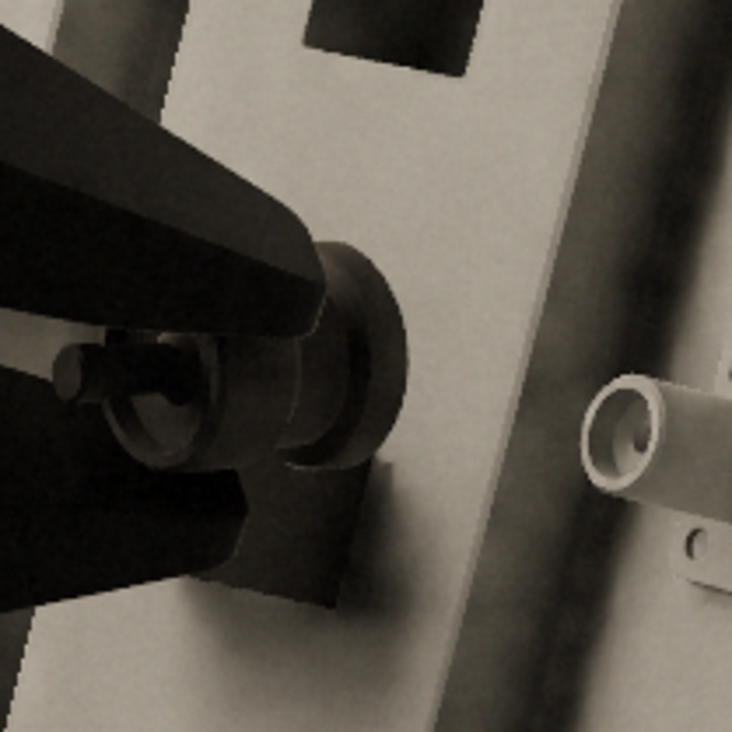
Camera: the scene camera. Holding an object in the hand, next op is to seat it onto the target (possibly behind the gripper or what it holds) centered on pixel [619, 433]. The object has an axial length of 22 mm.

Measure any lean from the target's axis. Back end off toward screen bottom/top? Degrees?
Toward screen bottom, 14°
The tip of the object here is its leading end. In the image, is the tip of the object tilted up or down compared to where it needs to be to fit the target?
up
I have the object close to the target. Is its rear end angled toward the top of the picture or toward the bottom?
Bottom
